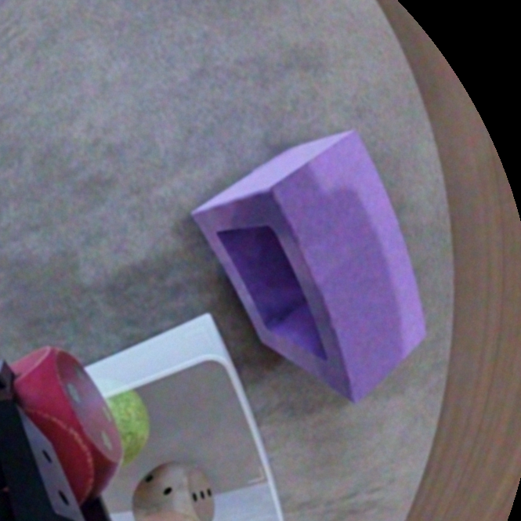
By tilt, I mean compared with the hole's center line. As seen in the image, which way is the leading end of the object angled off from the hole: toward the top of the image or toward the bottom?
bottom
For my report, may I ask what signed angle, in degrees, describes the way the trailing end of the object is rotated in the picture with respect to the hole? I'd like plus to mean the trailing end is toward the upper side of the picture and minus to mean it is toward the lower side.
+2°
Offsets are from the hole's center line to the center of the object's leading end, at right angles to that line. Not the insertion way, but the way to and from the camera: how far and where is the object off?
16.6 mm too close to the camera
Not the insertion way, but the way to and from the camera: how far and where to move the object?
16.6 mm farther from the camera
